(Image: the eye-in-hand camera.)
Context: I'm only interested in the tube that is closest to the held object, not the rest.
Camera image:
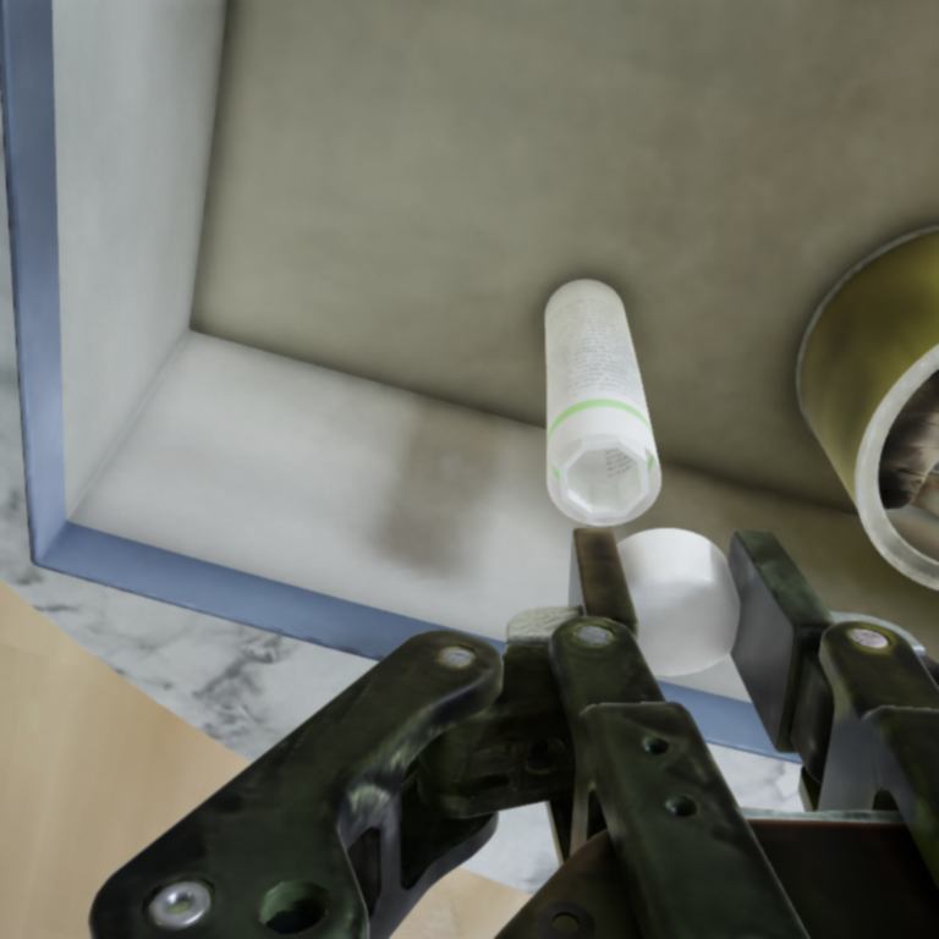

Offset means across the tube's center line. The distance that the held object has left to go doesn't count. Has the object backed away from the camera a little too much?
Yes
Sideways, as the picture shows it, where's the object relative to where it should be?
Too far right
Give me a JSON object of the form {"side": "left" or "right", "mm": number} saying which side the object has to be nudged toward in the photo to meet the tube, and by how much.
{"side": "left", "mm": 8}
